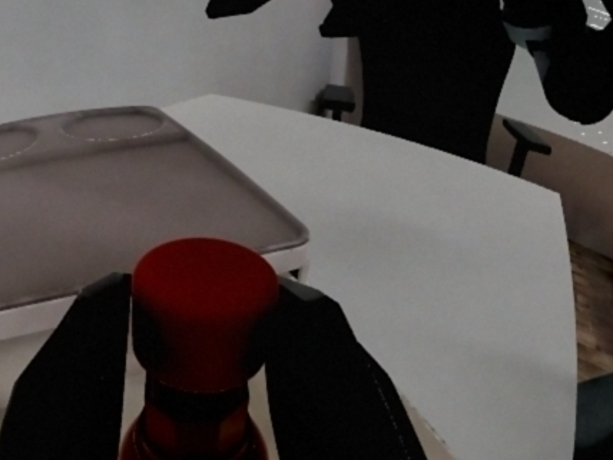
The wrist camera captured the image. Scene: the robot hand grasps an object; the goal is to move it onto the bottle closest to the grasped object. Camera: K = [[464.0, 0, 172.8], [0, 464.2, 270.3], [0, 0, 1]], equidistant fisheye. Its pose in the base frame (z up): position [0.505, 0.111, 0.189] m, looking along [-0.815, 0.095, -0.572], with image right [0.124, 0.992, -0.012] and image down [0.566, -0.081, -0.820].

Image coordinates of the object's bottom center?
[199, 344]

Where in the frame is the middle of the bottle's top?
[197, 381]

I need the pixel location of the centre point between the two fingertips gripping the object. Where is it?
[200, 282]

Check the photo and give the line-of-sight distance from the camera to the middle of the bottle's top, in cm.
10.7 cm

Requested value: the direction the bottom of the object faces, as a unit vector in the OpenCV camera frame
[-0.04, 0.84, 0.54]

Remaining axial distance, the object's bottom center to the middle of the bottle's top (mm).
7 mm

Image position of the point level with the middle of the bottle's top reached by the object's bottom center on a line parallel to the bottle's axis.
[199, 364]

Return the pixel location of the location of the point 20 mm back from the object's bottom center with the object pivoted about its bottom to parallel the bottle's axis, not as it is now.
[202, 271]

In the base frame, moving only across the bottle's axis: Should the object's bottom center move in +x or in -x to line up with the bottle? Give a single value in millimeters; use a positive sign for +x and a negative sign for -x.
5

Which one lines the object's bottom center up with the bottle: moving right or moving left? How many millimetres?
0 mm

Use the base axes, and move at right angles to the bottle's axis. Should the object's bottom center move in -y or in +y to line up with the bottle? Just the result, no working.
-y

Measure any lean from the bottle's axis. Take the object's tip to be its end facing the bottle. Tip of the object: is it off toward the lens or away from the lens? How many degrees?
Toward the lens, 2°

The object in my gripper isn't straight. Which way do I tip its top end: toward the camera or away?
Toward the camera.

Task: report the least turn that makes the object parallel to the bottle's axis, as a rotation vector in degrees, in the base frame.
[3, 2, 0]

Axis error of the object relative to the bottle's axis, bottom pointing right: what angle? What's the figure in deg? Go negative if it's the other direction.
-3

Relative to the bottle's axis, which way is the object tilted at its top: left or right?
Right

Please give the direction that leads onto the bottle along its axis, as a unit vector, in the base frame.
[0.00, 0.00, -1.00]

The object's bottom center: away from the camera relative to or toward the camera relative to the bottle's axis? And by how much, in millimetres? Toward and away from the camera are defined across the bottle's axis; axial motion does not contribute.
Away, 5 mm

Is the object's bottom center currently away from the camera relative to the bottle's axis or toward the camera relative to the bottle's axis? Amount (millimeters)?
Away, 5 mm

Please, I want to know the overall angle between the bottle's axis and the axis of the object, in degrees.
4°
